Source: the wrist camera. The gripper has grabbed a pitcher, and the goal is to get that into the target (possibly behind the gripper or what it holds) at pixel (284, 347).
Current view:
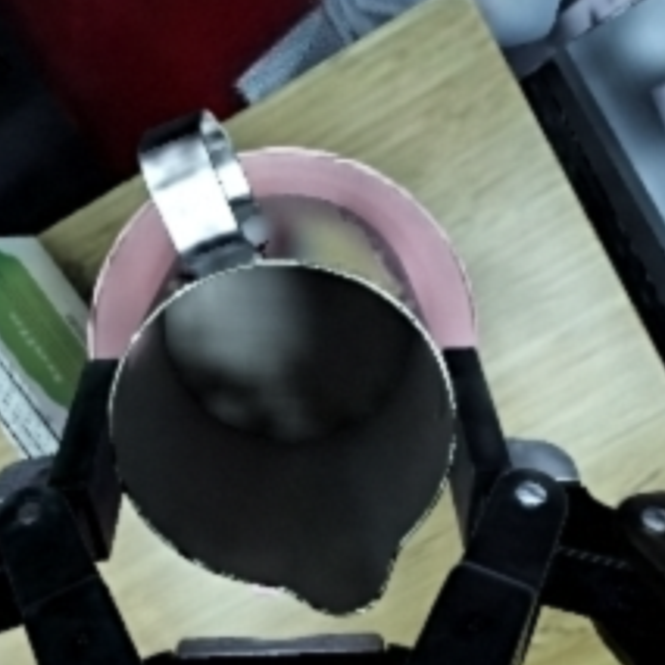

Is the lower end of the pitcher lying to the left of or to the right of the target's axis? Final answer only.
right
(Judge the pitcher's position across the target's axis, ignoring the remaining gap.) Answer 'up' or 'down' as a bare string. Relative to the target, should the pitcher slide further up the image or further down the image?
down
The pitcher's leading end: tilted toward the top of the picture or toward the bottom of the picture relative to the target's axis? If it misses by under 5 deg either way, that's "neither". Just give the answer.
up
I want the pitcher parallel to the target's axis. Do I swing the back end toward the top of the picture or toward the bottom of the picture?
up
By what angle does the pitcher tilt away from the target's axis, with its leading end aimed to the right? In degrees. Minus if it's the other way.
-1
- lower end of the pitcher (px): [288, 324]
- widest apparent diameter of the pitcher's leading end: 257 px
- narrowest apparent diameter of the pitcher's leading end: 247 px
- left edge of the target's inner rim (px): [93, 347]
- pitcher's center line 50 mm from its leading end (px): [285, 378]
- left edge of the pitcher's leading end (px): [159, 324]
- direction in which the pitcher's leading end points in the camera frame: [-0.01, -0.28, 0.96]
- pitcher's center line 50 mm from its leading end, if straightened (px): [282, 350]
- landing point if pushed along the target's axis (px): [289, 318]
